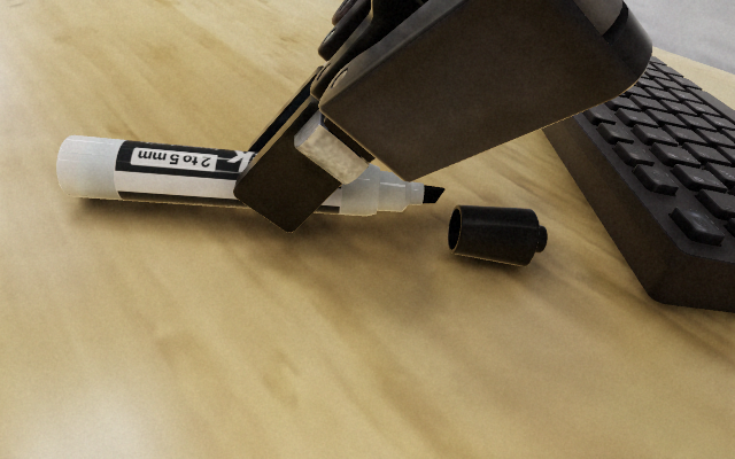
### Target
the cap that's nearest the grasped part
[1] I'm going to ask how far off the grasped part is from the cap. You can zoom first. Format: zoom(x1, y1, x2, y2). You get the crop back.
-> zoom(330, 80, 540, 290)
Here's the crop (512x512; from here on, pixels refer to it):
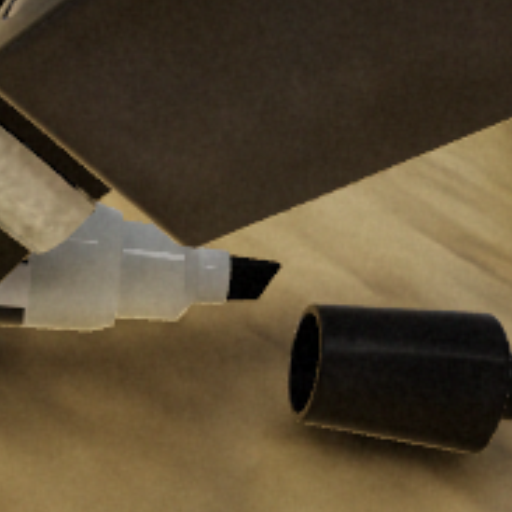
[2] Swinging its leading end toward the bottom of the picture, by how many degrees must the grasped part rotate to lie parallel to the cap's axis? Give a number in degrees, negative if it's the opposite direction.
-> +2
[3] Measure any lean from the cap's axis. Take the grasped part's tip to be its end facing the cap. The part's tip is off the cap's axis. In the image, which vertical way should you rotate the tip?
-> Down
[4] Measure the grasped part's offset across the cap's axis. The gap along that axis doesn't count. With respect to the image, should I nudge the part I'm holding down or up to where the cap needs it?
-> down
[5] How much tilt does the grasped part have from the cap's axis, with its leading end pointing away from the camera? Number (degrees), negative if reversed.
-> -2
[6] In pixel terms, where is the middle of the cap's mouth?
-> (304, 362)
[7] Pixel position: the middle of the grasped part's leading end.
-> (278, 275)
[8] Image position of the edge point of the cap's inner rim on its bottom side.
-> (297, 413)
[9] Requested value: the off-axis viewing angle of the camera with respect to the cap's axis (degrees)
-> 75
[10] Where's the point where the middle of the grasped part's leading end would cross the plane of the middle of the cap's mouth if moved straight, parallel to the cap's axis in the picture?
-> (314, 279)
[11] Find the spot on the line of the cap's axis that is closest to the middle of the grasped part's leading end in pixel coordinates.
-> (268, 358)
